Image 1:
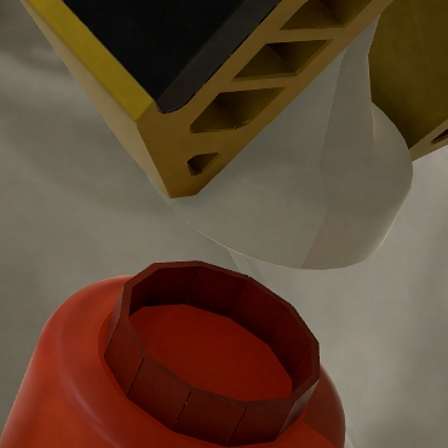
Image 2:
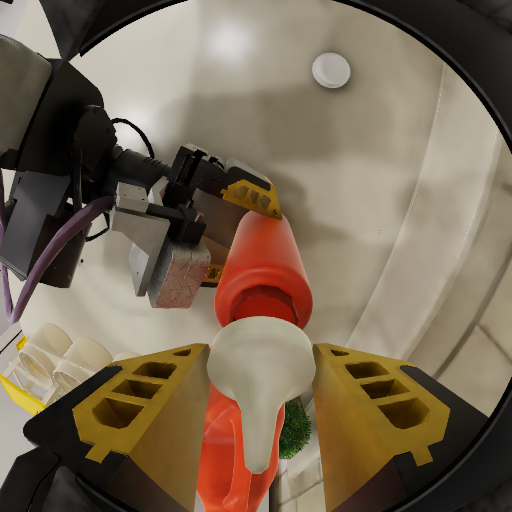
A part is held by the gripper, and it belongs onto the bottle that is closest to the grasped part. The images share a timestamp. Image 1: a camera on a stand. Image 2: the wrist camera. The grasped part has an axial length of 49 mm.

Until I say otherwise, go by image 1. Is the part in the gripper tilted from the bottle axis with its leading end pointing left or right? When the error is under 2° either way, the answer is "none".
none
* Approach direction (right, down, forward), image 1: [-0.33, 0.75, 0.57]
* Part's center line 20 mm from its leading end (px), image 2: (260, 393)

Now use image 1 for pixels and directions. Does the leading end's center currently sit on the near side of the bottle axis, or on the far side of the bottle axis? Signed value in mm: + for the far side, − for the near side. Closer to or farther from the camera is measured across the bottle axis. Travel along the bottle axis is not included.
2

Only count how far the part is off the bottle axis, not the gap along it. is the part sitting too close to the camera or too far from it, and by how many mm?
too far from the camera, 2 mm
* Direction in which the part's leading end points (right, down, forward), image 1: [-0.31, 0.76, 0.57]

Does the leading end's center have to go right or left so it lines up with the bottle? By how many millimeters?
Right, 4 mm

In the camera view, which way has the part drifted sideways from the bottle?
To the left
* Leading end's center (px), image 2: (261, 354)
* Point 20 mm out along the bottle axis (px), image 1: (268, 235)
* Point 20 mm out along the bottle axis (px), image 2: (263, 351)
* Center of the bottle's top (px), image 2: (263, 323)
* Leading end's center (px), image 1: (262, 187)
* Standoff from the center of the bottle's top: 26 mm

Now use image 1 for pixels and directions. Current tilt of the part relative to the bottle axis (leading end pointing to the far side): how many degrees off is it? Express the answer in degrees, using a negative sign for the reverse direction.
0

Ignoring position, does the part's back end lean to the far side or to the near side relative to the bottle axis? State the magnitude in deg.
0°
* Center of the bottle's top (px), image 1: (222, 329)
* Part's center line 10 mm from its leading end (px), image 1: (285, 134)
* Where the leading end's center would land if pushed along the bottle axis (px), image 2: (262, 316)
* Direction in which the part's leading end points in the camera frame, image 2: [0.04, -0.38, 0.92]
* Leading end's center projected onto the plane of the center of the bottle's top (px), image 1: (203, 311)

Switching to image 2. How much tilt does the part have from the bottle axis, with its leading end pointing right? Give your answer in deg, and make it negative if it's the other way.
1

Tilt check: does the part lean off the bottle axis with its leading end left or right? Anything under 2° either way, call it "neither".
neither

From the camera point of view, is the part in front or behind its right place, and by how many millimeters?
In front, 5 mm

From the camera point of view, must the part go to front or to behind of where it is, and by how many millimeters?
To behind, 5 mm
